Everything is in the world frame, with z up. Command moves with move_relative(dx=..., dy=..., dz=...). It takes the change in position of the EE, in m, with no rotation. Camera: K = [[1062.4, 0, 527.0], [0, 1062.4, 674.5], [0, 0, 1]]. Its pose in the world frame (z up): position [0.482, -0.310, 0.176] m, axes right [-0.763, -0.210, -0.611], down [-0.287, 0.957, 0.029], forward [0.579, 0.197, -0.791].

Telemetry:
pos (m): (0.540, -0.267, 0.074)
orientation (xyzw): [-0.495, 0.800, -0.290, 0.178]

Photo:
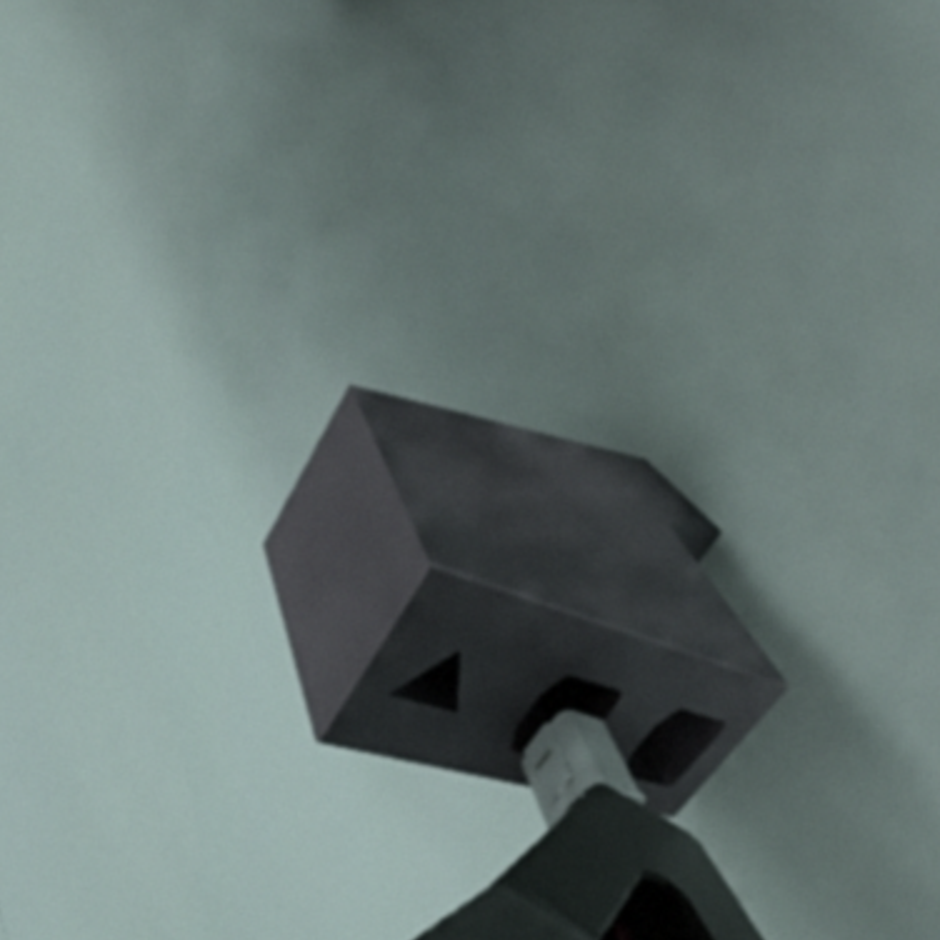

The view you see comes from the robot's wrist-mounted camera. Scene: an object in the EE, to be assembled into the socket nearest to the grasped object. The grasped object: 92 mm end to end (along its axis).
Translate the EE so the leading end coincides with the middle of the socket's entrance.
move_relative(dx=0.001, dy=-0.003, dz=-0.001)
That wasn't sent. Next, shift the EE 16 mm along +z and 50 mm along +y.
move_relative(dx=0.000, dy=0.050, dz=0.016)
